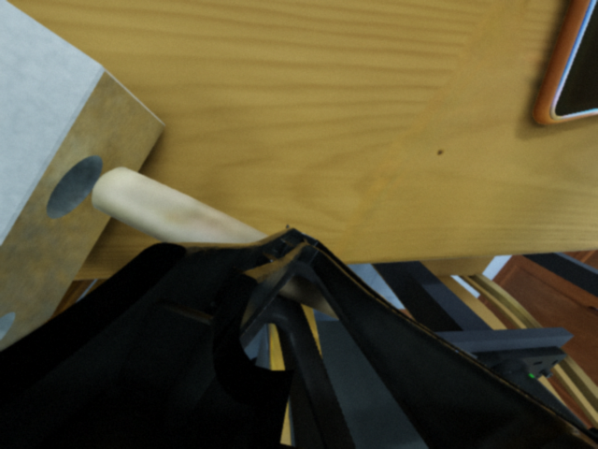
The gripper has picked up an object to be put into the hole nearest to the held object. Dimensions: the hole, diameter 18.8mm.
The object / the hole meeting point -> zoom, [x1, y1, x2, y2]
[0, 60, 270, 330]
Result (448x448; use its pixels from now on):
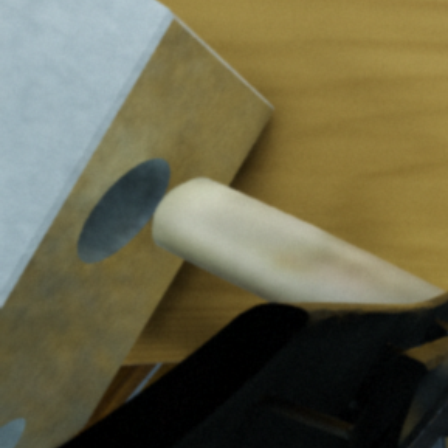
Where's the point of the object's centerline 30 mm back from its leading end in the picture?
[345, 288]
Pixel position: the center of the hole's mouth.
[128, 210]
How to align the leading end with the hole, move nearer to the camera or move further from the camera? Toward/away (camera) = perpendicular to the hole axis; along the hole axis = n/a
Nearer
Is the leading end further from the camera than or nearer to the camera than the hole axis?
Further
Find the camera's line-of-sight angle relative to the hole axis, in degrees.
72.2 degrees
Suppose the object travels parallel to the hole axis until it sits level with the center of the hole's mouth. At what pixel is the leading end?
[147, 194]
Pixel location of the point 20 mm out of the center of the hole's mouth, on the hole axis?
[264, 270]
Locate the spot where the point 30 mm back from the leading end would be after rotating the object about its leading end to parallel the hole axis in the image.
[345, 287]
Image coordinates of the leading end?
[174, 207]
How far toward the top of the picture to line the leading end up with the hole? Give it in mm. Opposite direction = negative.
-3.4
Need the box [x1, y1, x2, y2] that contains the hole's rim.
[77, 158, 170, 263]
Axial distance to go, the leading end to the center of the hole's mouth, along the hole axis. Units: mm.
3.9 mm
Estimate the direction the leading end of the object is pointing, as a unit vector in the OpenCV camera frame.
[-0.85, -0.46, -0.24]
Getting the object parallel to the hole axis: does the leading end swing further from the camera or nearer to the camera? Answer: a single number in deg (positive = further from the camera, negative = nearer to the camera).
-12.1
